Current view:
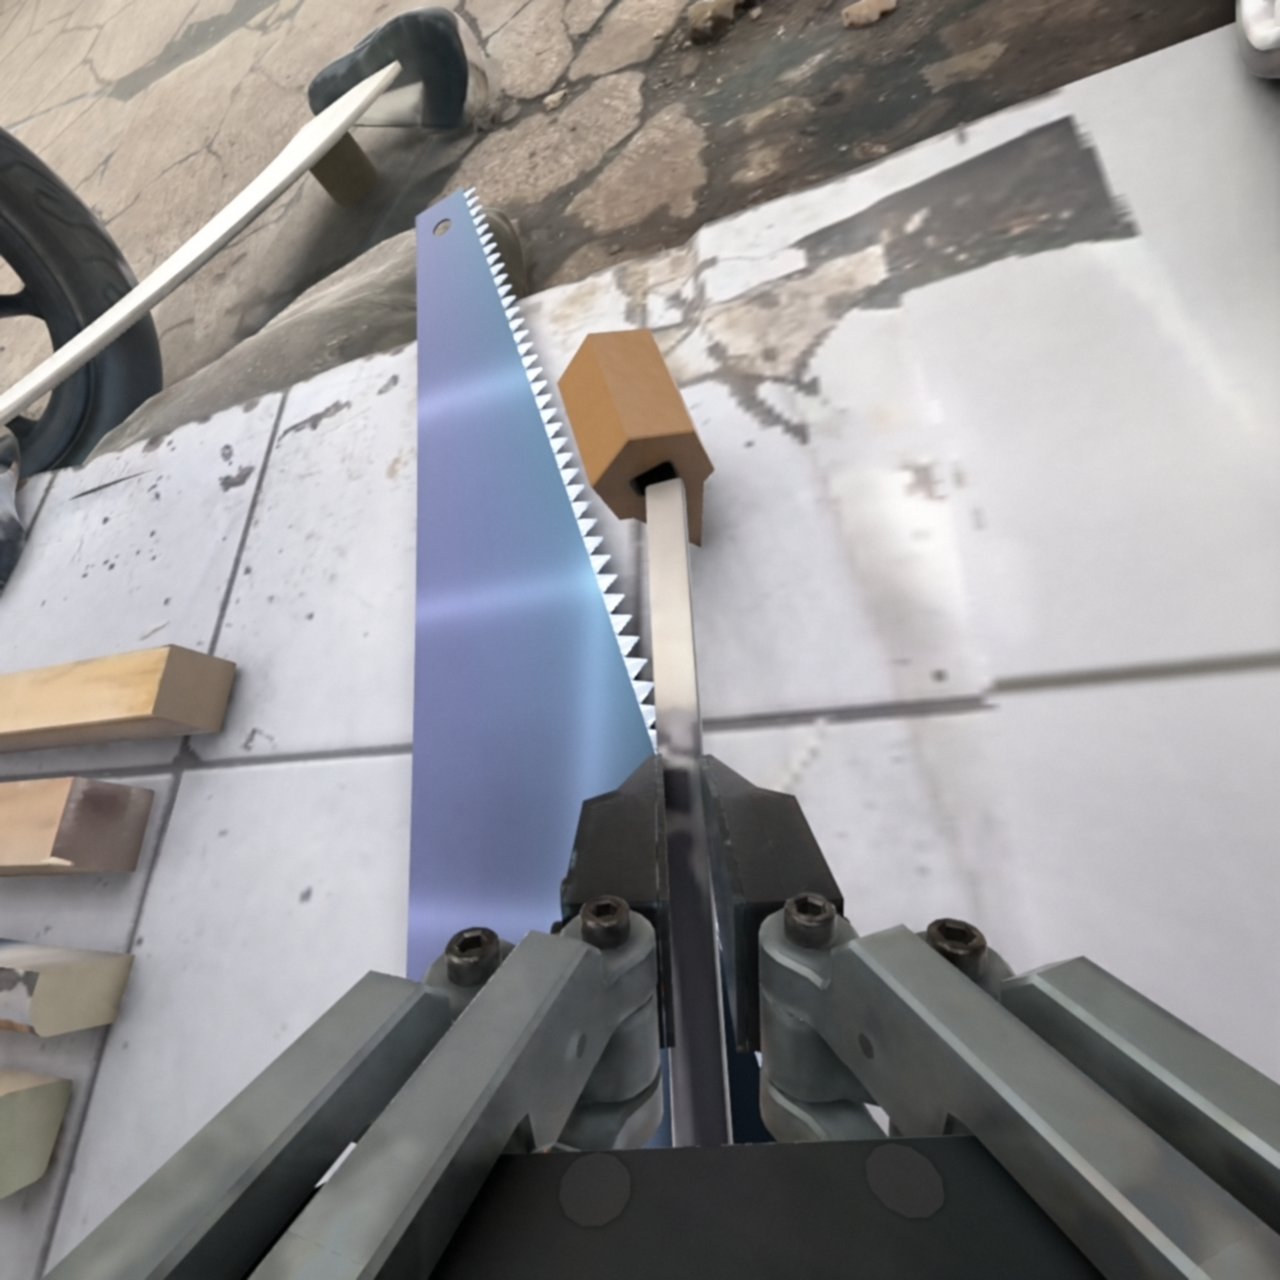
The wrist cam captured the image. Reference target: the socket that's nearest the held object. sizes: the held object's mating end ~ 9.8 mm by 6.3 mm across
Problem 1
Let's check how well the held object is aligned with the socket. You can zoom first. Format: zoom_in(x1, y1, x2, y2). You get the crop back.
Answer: zoom_in(570, 460, 750, 640)
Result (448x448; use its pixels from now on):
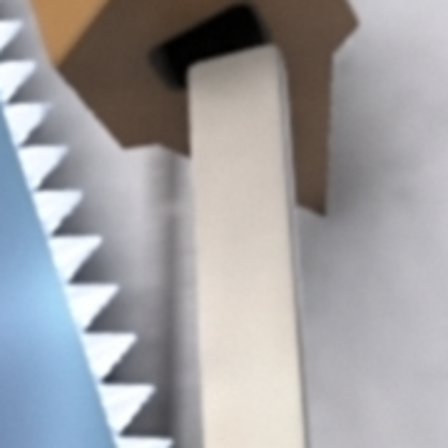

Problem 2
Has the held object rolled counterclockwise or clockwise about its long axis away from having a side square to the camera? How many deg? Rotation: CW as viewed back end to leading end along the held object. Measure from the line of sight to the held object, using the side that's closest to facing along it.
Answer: counterclockwise, 8 degrees

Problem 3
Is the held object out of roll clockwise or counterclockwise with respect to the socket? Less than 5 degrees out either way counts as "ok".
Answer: clockwise

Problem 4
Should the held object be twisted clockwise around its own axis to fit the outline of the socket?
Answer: no

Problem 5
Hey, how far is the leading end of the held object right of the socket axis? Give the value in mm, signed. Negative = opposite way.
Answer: 2

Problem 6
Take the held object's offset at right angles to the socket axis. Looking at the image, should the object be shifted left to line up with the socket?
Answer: Yes

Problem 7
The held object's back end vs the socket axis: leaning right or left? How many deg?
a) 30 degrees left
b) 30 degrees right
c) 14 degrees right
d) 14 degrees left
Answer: d

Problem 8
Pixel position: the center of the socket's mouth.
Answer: (210, 47)

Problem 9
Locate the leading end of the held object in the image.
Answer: (237, 71)

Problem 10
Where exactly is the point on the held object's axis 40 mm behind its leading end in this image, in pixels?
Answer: (257, 403)

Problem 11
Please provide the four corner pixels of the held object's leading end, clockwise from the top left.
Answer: (185, 59), (278, 42), (288, 82), (197, 98)

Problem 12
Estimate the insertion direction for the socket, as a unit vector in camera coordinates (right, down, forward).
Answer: [-0.27, -0.84, 0.46]

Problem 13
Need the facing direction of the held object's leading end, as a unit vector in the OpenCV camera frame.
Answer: [-0.03, -0.88, 0.47]

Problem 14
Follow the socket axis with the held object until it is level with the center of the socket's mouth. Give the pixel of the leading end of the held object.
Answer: (226, 43)

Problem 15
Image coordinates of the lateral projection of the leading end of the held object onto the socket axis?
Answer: (221, 74)
